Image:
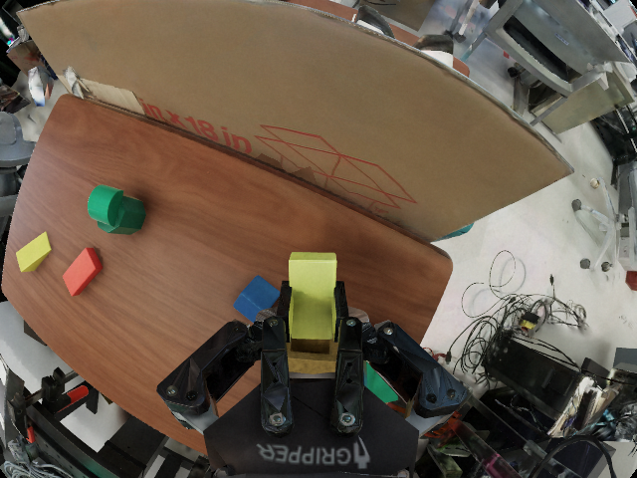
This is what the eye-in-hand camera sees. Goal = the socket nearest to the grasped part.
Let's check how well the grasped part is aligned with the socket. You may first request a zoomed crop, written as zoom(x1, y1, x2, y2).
zoom(180, 200, 380, 400)
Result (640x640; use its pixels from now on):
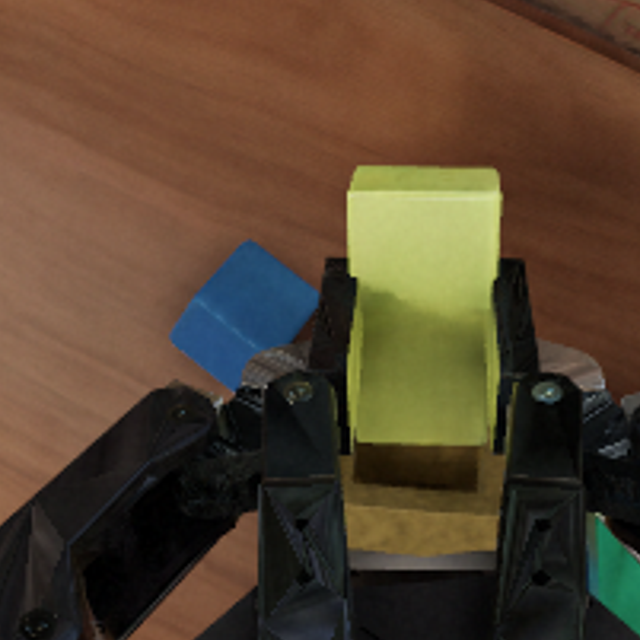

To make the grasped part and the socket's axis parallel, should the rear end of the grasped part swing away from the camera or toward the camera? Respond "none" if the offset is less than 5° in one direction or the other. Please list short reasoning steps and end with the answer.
If it were straight, the grasped part would be seen about 52° from end-on
It's seen about 53° from end-on
Its rear end leans 53 - 52 = 1° away from the camera, so its leading end points toward the camera
Answer: none

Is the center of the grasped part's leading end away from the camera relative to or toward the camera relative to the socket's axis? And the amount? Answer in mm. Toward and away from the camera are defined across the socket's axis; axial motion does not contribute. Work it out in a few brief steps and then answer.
Leading end at (422, 426), socket at (419, 464)
Gap along the axis ≈ 18.2 mm
Pushed straight in, it lands at (414, 485)
Its miss has a component of 21.4 px toward the camera
Scale that way ≈ 2.65 px/mm
Offset = 21.4 / 2.65 = 8.1 mm
Answer: Toward, 8.1 mm

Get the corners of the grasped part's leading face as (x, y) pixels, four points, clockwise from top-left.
(360, 405), (485, 407), (489, 447), (355, 445)

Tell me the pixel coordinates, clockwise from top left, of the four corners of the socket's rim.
(355, 435), (483, 445), (488, 493), (351, 482)

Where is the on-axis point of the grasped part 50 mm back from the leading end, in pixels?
(425, 225)

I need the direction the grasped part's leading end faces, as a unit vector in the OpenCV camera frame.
[-0.02, 0.96, 0.29]
